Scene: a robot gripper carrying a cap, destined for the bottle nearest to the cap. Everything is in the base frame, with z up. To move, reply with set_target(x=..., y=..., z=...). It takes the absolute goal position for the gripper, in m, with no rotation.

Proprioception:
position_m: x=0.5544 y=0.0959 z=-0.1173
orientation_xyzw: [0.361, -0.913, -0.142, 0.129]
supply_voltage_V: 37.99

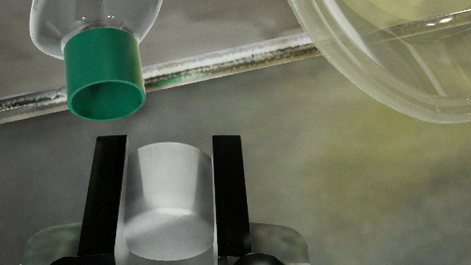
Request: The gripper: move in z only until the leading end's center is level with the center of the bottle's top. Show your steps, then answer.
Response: Now at x=0.5544 y=0.0959 z=-0.1173
Move by x=0.0000 y=0.0000 z=-0.0217
x: 0.5544 + 0.0000 = 0.5544
y: 0.0959 + 0.0000 = 0.0959
z: -0.1173 - 0.0217 = -0.1390
Answer: set_target(x=0.5544, y=0.0959, z=-0.1390)

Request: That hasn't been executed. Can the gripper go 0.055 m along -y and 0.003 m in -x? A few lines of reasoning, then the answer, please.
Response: Now at x=0.5544 y=0.0959 z=-0.1173
Move by x=-0.0030 y=-0.0550 z=0.0000
x: 0.5544 - 0.0030 = 0.5514
y: 0.0959 - 0.0550 = 0.0409
z: -0.1173 + 0.0000 = -0.1173
Answer: set_target(x=0.5514, y=0.0409, z=-0.1173)
